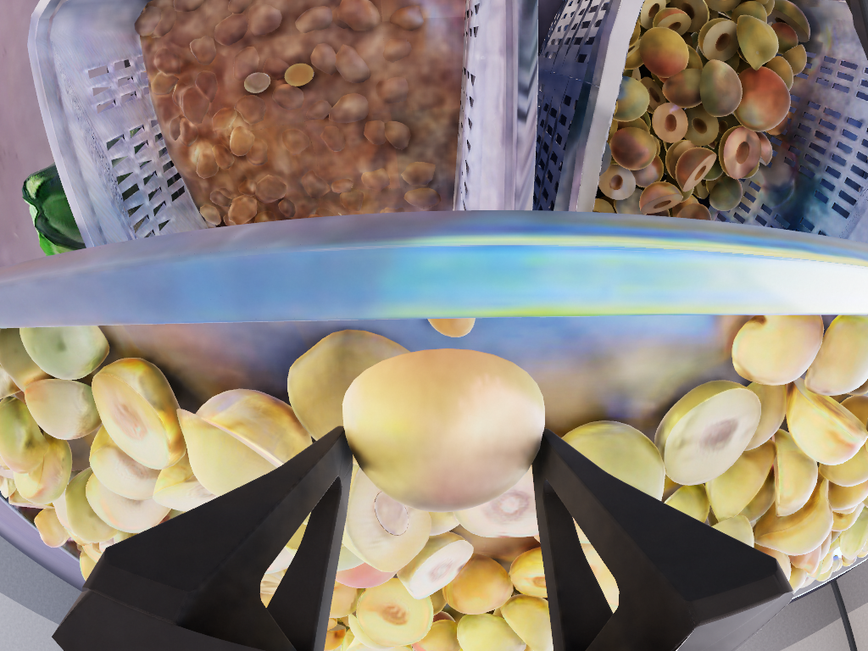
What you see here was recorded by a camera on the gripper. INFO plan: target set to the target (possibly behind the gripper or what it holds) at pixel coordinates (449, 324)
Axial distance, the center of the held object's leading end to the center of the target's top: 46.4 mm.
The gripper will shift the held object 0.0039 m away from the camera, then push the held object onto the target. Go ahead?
No. Swing the held object's tail end 4.8° toward the camera, pivoting on its leading end. Then make that move, and push it straight on.
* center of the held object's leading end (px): [444, 417]
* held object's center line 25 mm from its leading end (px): [444, 500]
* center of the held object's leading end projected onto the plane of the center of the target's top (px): [444, 315]
